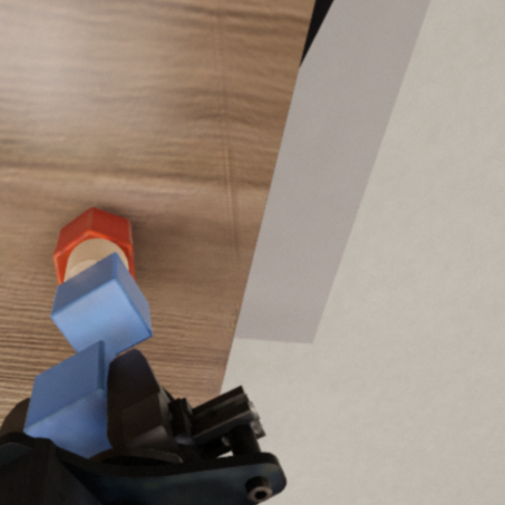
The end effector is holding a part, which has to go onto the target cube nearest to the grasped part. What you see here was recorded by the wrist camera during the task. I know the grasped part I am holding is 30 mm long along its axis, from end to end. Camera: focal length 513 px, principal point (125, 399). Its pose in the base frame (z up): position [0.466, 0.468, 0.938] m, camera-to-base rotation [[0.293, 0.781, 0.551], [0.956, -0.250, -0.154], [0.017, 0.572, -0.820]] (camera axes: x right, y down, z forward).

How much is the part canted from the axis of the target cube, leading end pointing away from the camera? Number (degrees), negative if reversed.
-1

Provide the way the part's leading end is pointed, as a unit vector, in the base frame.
[-0.02, 0.00, -1.00]

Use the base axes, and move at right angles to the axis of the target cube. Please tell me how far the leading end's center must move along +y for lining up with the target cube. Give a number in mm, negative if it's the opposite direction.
+7.1

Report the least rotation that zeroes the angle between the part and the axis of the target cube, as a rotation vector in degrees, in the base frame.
[0, -1, 0]

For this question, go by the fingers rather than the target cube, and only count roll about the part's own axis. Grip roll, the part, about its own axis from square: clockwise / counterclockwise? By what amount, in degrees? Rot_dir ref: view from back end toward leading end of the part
0 degrees

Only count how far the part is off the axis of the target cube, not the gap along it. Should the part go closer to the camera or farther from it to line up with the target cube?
Closer

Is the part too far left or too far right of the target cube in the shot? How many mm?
Left, 2.7 mm

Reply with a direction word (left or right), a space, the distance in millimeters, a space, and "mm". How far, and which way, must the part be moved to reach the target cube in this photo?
right 2.7 mm
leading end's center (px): (91, 386)
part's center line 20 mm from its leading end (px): (89, 421)
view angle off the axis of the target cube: 27 degrees
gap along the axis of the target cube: 22.8 mm
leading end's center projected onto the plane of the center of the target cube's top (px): (93, 354)
